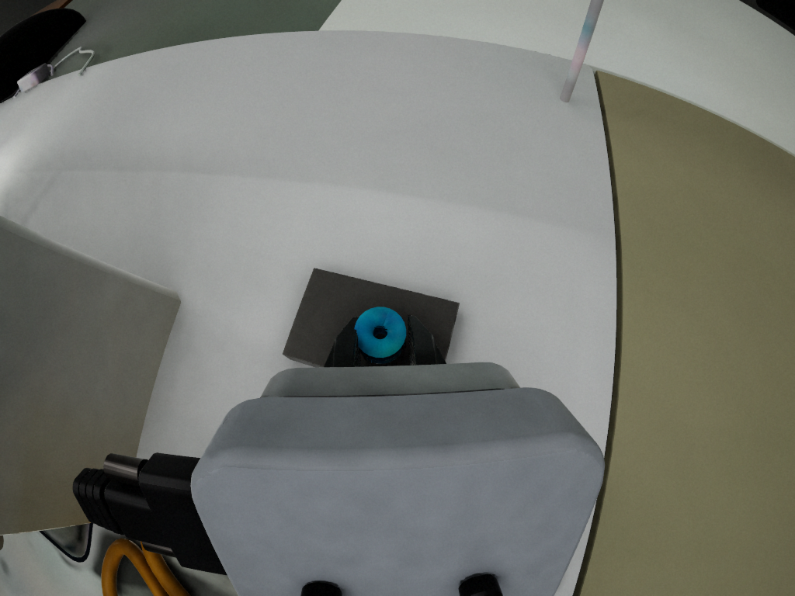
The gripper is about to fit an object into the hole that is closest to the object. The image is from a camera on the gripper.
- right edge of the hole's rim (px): (406, 344)
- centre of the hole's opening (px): (383, 345)
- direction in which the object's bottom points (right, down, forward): [-0.02, 0.31, 0.95]
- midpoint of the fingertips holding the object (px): (380, 319)
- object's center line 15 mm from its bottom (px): (380, 332)
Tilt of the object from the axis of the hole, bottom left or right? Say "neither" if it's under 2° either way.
left
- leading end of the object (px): (380, 340)
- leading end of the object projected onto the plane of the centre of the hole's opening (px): (382, 345)
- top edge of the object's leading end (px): (381, 317)
